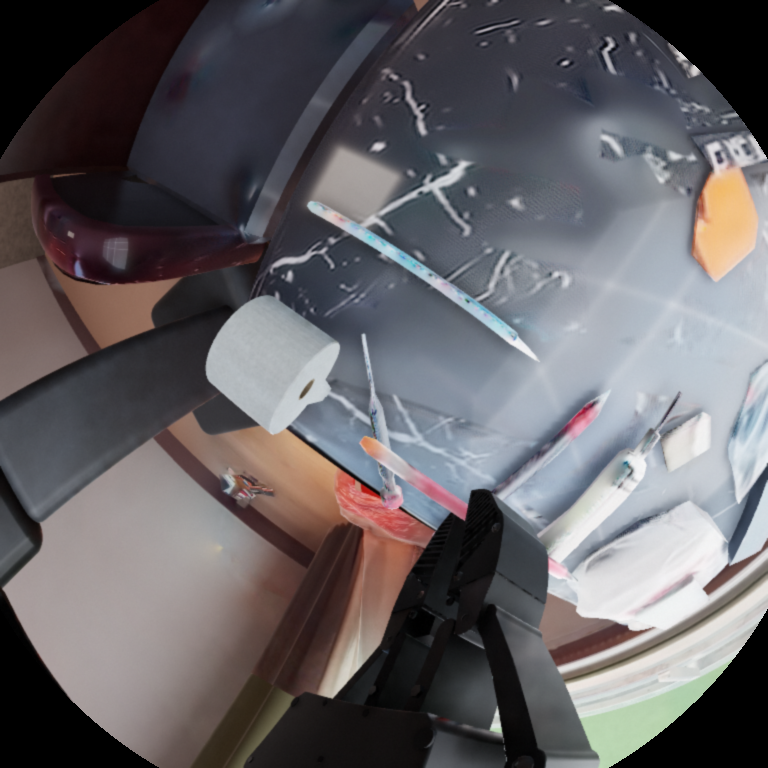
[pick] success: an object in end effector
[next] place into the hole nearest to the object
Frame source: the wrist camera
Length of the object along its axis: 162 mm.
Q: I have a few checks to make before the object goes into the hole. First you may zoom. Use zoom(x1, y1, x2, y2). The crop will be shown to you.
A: zoom(260, 340, 430, 510)
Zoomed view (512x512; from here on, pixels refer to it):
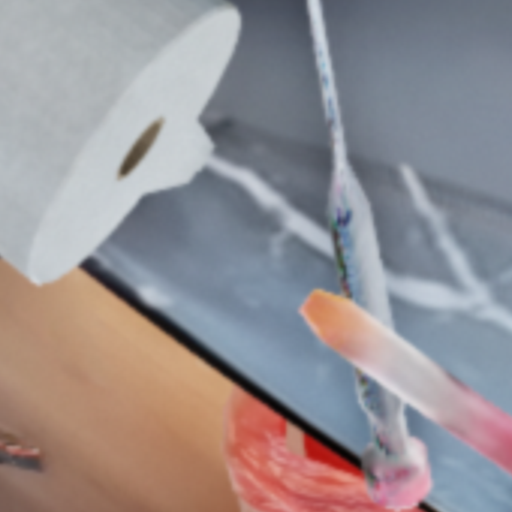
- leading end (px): (307, 299)
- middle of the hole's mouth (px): (140, 149)
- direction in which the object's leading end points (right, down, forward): [-0.80, -0.60, 0.01]
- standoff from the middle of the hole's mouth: 34.0 mm
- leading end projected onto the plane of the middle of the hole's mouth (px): (125, 166)
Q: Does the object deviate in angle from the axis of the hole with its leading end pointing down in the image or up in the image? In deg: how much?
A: 1.4° up
